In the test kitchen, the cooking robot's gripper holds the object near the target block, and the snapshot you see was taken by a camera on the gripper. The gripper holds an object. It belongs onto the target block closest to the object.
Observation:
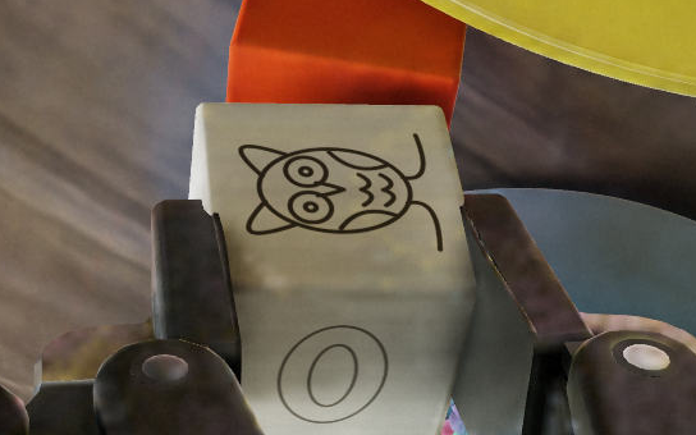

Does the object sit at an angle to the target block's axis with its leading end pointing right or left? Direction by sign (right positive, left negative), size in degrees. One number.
-14
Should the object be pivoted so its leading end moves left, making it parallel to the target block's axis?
No
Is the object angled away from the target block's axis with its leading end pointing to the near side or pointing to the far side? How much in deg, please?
0°
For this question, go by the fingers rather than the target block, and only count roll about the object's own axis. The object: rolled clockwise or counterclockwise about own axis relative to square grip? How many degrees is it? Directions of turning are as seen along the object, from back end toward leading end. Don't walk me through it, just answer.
Clockwise, 1°
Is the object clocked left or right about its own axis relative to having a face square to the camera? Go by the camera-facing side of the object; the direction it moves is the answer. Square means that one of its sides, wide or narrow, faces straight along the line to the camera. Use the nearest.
Right
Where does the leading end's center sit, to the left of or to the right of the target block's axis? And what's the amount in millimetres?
Left, 2.2 mm
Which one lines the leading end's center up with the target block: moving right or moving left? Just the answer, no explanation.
Right
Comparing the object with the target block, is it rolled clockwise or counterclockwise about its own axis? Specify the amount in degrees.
Clockwise, 1°
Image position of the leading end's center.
(306, 188)
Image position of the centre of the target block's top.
(331, 149)
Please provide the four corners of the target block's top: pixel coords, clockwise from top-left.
(227, 44), (461, 80), (425, 244), (216, 210)
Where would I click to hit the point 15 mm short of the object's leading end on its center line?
(318, 278)
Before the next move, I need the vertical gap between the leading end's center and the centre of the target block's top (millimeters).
8.0 mm
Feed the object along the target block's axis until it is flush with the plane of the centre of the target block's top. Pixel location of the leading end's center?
(314, 146)
